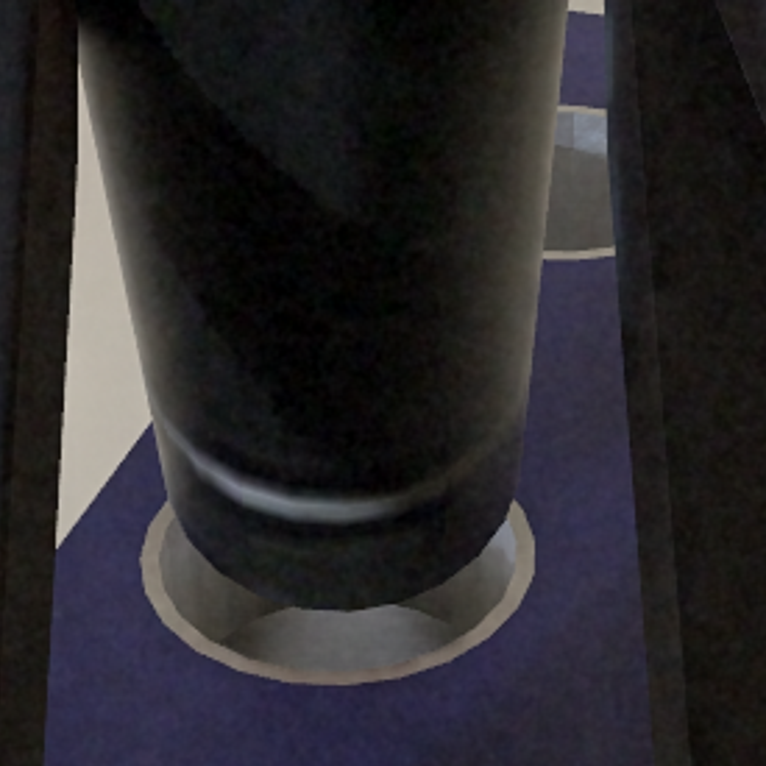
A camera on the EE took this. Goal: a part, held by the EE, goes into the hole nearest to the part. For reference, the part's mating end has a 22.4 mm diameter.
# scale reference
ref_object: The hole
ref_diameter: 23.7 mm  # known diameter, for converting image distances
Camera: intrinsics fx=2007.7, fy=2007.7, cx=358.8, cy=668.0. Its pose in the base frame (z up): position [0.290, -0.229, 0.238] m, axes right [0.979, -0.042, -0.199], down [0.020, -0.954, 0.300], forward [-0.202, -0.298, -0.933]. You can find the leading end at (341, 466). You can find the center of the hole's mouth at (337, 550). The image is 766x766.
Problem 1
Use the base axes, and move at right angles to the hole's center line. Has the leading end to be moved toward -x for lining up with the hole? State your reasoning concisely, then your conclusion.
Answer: Move to the right ≈ -0.5 mm, along [0.98, -0.01, -0.22]
Move further from the camera ≈ 1.6 mm, along [-0.19, 0.43, -0.88]
x: -0.5 × 0.98 + 1.6 × -0.19 = -0.8 mm
Answer: Yes
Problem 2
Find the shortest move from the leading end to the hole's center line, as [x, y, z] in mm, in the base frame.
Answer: [-0.8, 0.7, -1.3]
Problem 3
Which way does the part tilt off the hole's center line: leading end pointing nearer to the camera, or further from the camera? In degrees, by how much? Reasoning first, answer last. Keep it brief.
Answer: If it were straight, the part would be seen about 53° from end-on
It's seen about 31° from end-on
Its back end leans 53 - 31 = 22° nearer to the camera, so its leading end points further from the camera
Answer: Further, 22°
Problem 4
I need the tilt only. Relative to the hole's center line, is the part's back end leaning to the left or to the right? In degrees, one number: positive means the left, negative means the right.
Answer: 1
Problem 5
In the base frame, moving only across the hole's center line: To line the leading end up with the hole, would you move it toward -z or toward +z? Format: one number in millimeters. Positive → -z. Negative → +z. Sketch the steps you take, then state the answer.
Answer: Move to the right ≈ -0.5 mm, along [0.98, -0.01, -0.22]
Move further from the camera ≈ 1.6 mm, along [-0.19, 0.43, -0.88]
z: -0.5 × -0.22 + 1.6 × -0.88 = -1.3 mm
Answer: 1.3
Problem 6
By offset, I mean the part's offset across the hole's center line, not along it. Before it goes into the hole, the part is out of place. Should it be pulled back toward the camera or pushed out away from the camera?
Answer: Pushed out
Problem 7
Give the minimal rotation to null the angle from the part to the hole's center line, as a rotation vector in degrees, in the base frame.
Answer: [-21, 1, 4]
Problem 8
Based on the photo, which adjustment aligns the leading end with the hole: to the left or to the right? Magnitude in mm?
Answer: Left, 0.5 mm
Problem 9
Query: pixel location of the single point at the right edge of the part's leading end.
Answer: (516, 459)
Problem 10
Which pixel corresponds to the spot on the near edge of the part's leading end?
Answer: (348, 621)
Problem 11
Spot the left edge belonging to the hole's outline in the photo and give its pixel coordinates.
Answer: (157, 556)
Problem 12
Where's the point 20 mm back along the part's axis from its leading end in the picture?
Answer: (331, 273)
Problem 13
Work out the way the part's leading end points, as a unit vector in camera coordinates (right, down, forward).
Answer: [0.02, 0.43, 0.90]
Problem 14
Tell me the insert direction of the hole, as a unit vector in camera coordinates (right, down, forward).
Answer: [0.02, 0.74, 0.68]
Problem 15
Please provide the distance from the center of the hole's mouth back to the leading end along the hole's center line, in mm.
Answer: 8.1 mm
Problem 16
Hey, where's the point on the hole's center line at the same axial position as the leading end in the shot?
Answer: (333, 451)
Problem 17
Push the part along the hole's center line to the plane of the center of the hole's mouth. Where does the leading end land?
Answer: (345, 565)
